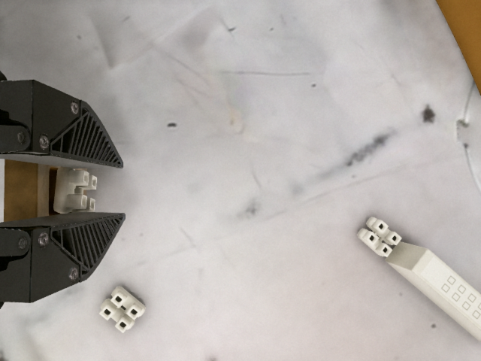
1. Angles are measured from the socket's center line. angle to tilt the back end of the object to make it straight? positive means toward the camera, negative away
-8°

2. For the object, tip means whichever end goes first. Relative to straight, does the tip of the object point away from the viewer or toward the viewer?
away

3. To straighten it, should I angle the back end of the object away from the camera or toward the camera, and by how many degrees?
Away from the camera, 8 degrees

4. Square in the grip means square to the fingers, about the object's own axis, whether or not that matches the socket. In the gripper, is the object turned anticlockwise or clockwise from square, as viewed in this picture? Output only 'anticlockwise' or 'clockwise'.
clockwise

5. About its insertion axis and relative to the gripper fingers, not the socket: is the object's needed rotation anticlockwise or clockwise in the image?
anticlockwise

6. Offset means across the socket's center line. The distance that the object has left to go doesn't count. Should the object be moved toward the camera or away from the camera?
away from the camera

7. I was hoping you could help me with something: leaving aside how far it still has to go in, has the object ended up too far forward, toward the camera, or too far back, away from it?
forward

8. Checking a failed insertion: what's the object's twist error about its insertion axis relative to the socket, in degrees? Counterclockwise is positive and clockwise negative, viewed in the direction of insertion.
-12°
